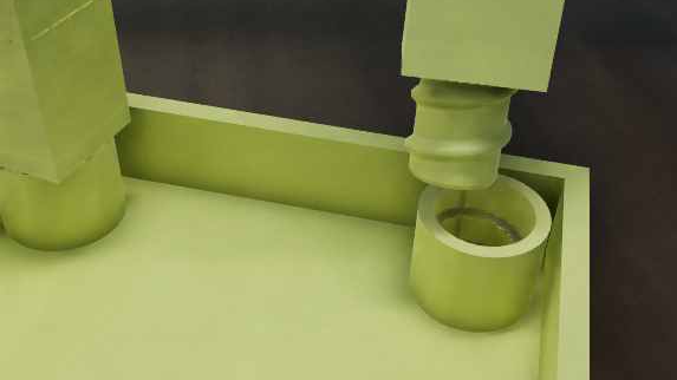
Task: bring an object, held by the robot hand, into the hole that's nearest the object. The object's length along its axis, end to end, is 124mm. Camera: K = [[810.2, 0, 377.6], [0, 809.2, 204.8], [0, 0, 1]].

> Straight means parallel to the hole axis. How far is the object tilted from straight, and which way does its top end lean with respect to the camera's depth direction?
17 degrees, top end away from the camera

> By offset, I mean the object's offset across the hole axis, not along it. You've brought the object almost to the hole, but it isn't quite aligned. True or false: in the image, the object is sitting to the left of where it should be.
True

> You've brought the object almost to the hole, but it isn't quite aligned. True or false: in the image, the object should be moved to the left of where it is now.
False
